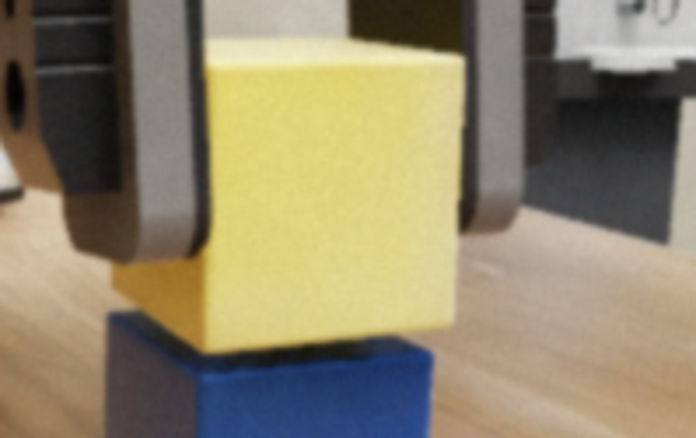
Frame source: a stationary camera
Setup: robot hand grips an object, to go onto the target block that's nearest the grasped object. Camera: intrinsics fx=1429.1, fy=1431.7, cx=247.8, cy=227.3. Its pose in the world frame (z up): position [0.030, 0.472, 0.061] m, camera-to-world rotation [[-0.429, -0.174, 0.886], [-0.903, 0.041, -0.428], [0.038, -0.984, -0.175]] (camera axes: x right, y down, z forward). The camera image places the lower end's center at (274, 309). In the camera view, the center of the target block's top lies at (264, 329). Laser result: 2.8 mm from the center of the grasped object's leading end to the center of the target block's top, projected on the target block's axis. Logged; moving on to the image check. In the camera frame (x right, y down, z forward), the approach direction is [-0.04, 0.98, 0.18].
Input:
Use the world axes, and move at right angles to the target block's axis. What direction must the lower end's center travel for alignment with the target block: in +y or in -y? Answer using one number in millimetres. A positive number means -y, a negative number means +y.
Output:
0.3

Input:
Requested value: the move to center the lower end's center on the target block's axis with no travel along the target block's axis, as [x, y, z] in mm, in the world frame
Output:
[2.6, -0.3, 0.0]

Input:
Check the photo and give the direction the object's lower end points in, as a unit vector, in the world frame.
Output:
[0.01, -0.03, -1.00]

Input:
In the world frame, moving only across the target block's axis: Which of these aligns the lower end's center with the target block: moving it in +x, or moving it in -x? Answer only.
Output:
+x

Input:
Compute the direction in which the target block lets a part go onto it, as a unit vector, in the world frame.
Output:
[0.00, 0.00, -1.00]

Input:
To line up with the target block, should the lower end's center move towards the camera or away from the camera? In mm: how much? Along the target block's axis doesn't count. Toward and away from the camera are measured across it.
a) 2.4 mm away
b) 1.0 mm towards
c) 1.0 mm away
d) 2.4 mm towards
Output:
a

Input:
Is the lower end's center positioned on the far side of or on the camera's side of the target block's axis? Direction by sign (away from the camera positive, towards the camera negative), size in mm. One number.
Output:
-2.4

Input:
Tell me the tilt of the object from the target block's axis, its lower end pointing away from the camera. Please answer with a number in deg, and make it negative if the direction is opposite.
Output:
1

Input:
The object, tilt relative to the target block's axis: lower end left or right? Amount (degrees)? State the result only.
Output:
1 degree right
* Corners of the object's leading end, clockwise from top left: (108, 290), (331, 271), (455, 329), (202, 357)
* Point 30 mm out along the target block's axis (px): (276, 30)
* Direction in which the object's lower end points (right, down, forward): [-0.02, 0.98, 0.20]
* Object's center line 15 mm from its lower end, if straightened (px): (280, 158)
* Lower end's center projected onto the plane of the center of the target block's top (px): (273, 336)
